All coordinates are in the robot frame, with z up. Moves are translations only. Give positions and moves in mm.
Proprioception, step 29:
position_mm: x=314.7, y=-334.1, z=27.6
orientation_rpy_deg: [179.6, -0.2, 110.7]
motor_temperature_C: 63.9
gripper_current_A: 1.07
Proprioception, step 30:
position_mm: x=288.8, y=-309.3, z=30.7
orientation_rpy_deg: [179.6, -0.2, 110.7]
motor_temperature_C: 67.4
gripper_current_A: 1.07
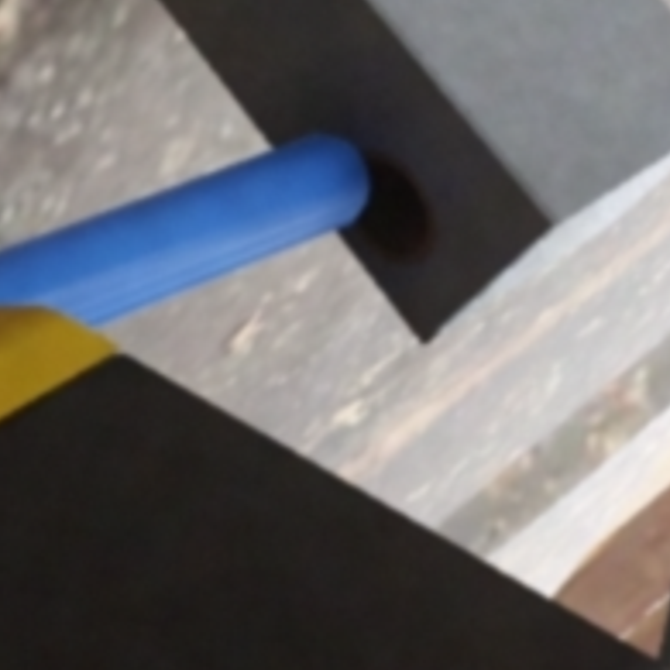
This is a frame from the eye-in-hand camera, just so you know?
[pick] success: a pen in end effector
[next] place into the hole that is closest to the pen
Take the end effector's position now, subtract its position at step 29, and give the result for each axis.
x=-25.9, y=24.8, z=3.1
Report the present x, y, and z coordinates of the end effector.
x=288.8, y=-309.3, z=30.7
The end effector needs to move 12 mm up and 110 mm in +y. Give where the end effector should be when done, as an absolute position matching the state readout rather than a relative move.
x=288.8, y=-199.3, z=42.7
